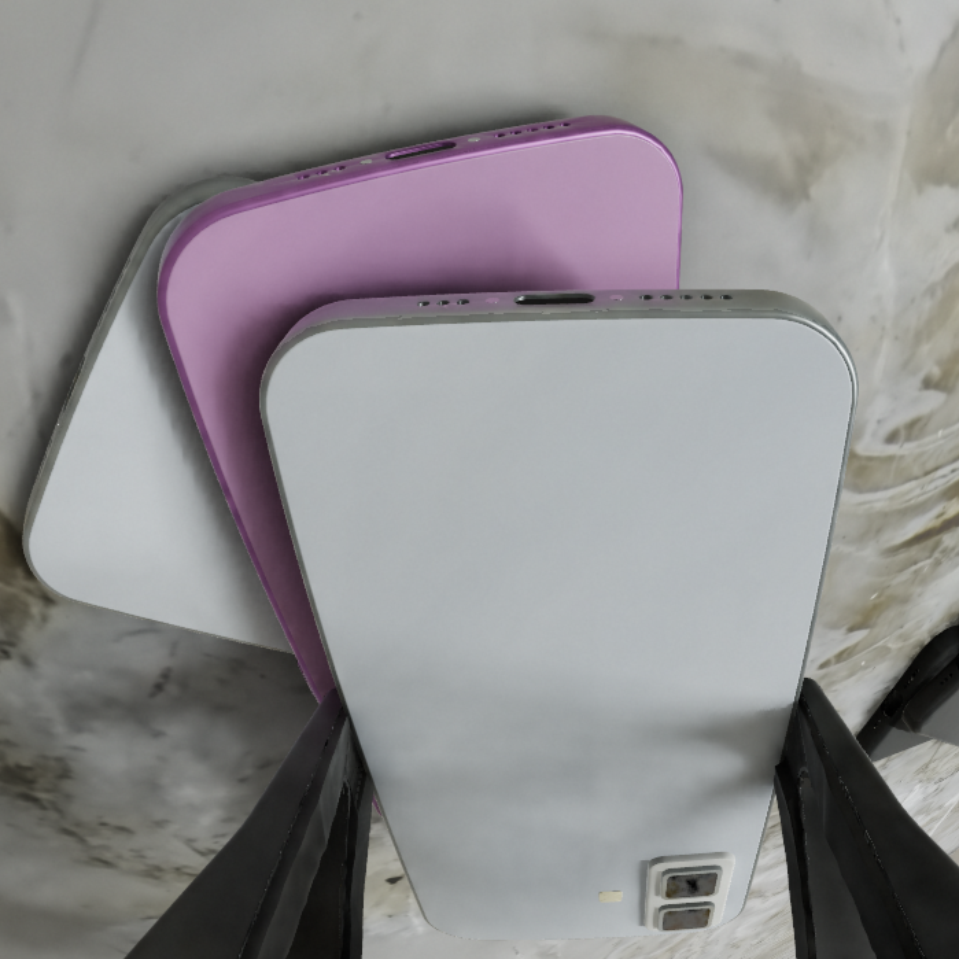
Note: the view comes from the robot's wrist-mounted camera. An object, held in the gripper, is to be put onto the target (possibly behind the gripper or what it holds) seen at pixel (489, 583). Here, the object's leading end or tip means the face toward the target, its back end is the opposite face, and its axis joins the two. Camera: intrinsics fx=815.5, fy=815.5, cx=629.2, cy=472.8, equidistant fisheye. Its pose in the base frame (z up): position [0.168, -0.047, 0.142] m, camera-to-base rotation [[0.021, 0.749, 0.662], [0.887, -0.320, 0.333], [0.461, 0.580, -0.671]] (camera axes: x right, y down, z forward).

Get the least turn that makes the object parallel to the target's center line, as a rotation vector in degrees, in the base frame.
[-23, 9, 0]
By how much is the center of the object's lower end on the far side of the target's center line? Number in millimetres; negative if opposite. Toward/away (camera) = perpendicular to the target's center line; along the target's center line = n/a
13.4
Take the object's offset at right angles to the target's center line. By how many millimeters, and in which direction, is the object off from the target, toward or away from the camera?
13.4 mm away from the camera
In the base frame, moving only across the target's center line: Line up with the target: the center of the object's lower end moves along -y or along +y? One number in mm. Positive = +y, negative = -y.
-3.9
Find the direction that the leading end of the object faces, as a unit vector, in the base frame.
[0.15, 0.39, -0.91]
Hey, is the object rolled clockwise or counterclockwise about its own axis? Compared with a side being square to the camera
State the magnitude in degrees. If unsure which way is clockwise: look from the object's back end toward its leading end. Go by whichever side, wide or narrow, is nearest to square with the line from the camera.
1° counterclockwise
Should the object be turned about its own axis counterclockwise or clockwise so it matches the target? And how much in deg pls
3° counterclockwise
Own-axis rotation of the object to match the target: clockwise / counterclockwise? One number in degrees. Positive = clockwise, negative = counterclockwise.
-3
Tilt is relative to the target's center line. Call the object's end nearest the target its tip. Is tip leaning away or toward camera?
away
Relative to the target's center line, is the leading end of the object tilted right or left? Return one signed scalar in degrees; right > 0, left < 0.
21
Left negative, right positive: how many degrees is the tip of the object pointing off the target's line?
21°
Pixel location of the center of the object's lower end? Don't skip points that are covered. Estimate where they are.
(572, 717)
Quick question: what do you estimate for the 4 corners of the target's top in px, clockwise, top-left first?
(129, 234), (691, 114), (659, 728), (389, 837)
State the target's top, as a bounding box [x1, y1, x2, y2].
[129, 114, 691, 837]
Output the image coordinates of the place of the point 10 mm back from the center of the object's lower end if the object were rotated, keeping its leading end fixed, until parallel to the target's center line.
(598, 763)
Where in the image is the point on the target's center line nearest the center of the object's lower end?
(542, 684)
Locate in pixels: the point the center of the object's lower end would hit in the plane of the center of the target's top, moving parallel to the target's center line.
(519, 621)
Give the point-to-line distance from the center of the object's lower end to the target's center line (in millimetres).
13.4
